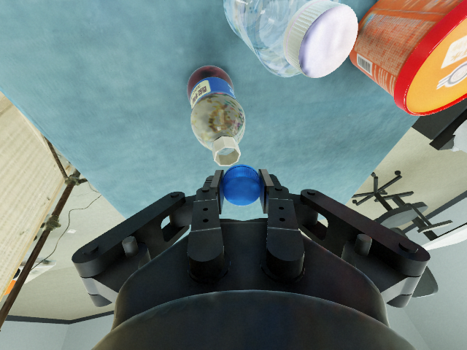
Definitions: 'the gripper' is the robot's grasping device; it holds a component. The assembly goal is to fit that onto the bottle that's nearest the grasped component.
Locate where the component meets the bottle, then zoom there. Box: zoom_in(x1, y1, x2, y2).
zoom_in(200, 110, 300, 210)
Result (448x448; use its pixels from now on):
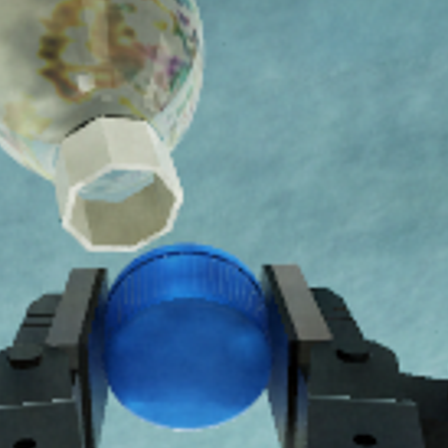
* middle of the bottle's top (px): x=122, y=210
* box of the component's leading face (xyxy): [105, 242, 264, 375]
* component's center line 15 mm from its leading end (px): x=187, y=359
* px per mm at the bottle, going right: 4.9
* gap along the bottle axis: 23.2 mm
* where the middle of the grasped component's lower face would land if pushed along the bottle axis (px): x=160, y=229
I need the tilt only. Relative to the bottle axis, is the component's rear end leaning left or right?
left
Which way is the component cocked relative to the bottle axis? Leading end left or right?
right
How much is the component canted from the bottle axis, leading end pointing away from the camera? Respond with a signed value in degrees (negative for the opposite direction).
19
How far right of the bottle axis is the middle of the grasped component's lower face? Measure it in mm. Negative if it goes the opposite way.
6.5
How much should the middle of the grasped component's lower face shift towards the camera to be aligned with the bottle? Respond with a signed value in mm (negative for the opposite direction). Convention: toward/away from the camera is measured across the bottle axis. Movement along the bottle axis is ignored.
8.3
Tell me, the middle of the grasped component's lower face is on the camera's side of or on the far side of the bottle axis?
far side
